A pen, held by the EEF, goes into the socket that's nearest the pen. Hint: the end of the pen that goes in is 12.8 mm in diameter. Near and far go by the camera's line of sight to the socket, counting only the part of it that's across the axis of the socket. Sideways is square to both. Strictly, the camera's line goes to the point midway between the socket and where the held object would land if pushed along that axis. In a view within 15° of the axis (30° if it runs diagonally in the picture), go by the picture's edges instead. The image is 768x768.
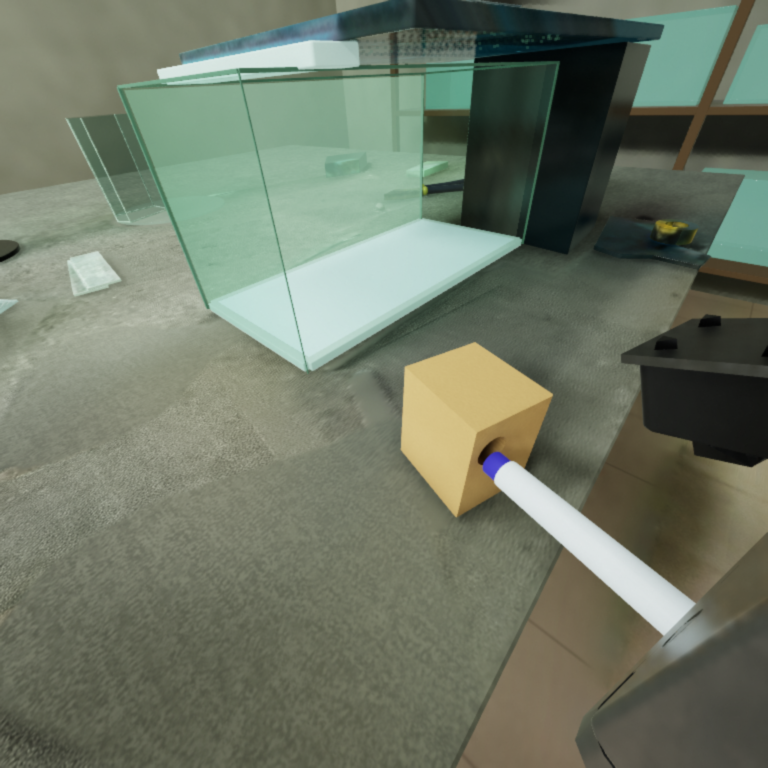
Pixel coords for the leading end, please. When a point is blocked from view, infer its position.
x=491, y=461

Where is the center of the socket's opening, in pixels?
x=491, y=451

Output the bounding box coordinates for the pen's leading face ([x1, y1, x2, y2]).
[481, 451, 501, 471]

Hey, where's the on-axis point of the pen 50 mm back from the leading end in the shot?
x=599, y=552

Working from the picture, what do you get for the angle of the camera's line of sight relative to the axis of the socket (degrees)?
67 deg

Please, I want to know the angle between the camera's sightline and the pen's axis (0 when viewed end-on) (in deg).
62 deg

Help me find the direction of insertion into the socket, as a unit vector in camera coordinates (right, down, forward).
[-0.51, -0.54, 0.68]

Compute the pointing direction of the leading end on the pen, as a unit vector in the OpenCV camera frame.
[-0.49, -0.45, 0.75]

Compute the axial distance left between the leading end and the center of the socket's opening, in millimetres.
3.5 mm

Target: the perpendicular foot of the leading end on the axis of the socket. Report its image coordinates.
x=497, y=456

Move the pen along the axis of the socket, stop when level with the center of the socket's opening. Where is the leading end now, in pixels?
x=485, y=456

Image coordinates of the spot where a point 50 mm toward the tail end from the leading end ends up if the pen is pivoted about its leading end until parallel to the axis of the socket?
x=595, y=560

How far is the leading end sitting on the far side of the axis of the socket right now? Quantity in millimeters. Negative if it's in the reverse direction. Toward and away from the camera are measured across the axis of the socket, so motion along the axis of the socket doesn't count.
-0.6

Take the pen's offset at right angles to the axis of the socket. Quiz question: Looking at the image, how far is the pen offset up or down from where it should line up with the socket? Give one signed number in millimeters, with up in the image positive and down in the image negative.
-3.5 mm

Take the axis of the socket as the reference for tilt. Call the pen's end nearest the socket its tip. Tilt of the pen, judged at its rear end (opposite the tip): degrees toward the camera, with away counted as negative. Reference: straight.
6°

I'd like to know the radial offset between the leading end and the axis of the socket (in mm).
3.6 mm
